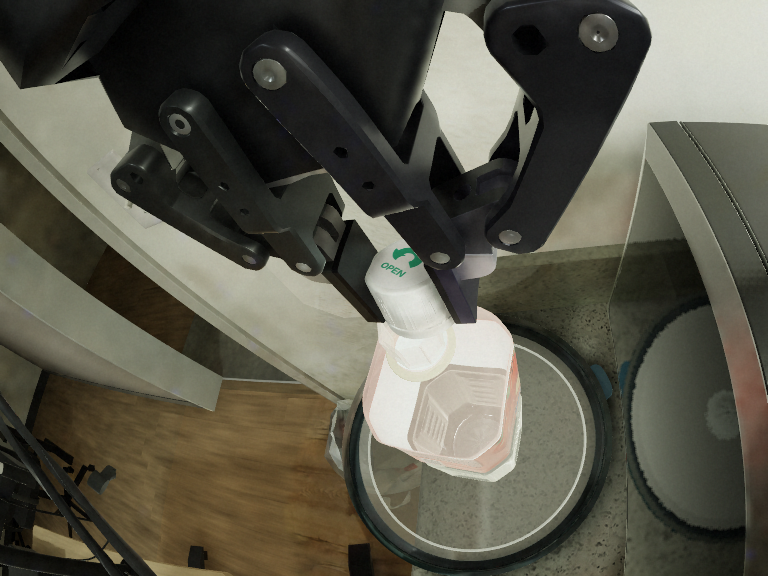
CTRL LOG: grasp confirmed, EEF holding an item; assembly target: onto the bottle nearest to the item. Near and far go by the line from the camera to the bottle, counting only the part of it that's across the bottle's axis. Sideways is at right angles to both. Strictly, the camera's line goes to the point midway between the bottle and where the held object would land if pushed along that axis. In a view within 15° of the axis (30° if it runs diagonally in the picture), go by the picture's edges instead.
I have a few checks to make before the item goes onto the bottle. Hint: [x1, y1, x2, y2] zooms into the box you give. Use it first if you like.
[350, 210, 560, 420]
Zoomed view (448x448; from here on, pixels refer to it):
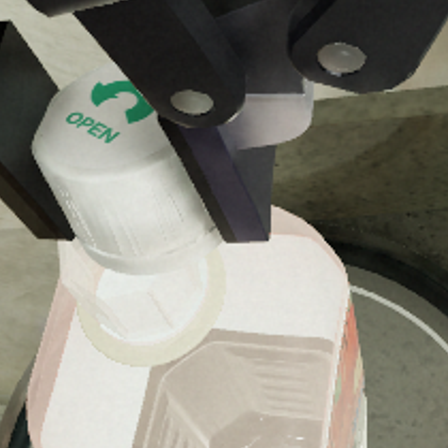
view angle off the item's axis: 45 degrees
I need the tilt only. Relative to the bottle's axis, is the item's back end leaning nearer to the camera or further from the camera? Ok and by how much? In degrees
further, 12 degrees
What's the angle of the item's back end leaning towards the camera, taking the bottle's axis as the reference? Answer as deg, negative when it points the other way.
-12
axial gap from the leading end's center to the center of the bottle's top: 7 mm
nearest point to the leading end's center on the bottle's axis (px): (107, 227)
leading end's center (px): (161, 206)
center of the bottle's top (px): (118, 244)
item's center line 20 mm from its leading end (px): (128, 124)
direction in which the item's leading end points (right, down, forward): [0.34, 0.70, 0.63]
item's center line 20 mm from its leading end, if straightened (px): (129, 144)
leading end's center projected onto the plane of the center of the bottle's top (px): (170, 224)
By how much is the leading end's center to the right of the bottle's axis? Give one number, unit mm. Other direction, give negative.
10
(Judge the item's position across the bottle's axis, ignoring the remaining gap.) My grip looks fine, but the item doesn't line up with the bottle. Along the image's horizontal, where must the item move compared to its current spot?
To the left of it.
